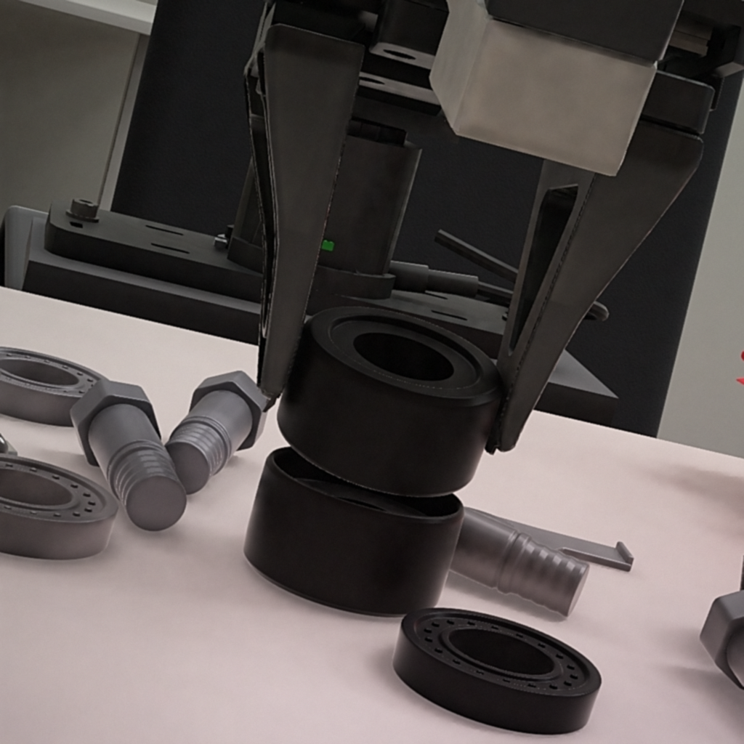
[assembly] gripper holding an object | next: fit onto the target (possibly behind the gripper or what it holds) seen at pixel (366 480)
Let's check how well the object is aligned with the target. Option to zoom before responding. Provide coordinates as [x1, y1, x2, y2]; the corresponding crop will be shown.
[160, 210, 550, 600]
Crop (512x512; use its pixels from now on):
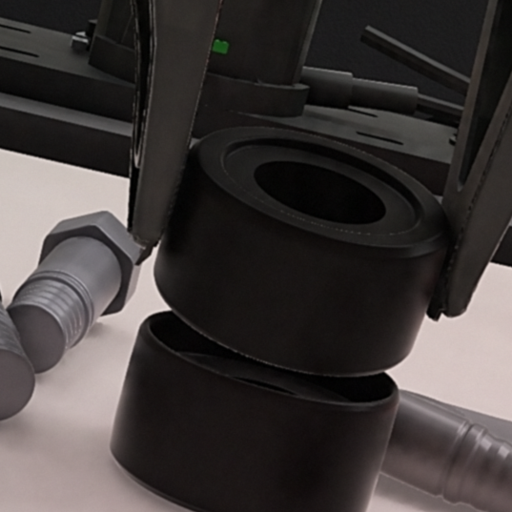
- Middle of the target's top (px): [271, 354]
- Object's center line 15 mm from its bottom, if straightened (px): [306, 223]
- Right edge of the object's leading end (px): [411, 349]
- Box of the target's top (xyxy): [143, 308, 399, 404]
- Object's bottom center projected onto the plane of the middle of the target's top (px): [269, 354]
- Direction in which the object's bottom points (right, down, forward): [-0.28, 0.88, 0.38]
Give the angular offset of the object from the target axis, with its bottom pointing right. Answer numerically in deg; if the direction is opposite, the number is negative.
-2.0
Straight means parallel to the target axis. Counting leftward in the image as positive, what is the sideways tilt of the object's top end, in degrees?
-2.0°
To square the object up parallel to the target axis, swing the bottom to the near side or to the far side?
Near side
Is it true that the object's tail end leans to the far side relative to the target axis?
No
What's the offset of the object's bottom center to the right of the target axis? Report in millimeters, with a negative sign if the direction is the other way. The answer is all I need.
-0.3
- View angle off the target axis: 75.6 degrees
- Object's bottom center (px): [282, 308]
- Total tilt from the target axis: 11.1 degrees
